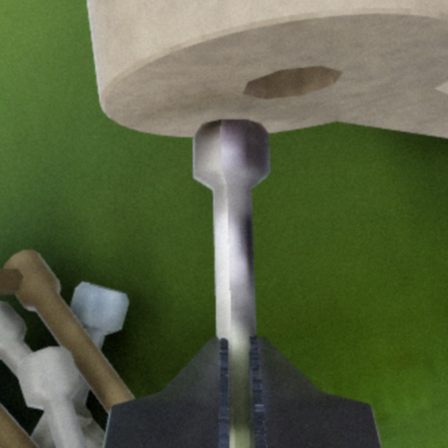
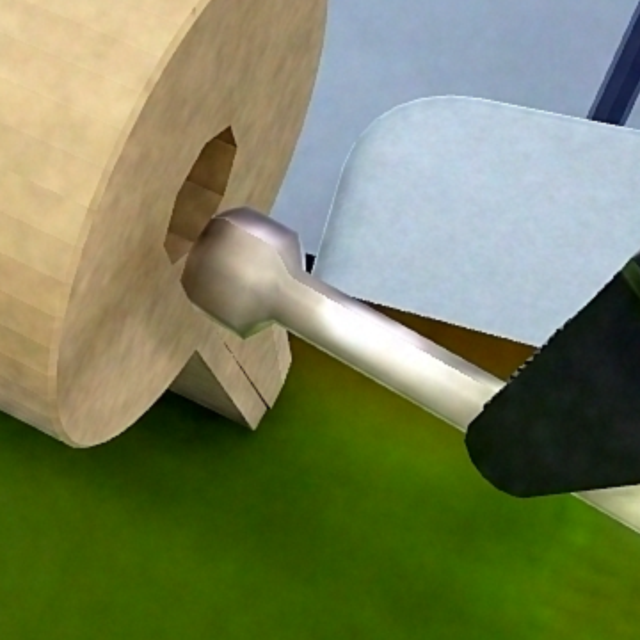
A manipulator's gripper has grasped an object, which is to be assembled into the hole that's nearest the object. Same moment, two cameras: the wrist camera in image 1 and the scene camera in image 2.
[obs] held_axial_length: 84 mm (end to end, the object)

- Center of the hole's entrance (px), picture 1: x=292, y=83
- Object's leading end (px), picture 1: x=230, y=126
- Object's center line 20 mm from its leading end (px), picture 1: x=234, y=266
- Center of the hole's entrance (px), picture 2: x=201, y=195
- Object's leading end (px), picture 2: x=208, y=251
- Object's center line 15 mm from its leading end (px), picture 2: x=344, y=328
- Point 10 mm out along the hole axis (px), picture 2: x=291, y=235
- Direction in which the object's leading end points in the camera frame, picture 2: [-0.77, -0.45, 0.44]
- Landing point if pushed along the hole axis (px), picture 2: x=156, y=227
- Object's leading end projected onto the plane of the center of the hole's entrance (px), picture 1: x=224, y=89

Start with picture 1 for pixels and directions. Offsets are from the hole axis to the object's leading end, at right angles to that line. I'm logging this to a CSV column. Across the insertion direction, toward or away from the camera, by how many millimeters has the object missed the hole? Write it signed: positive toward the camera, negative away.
2.5

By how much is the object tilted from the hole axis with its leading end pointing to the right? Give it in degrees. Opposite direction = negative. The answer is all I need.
7

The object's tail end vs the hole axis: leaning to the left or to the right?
Left
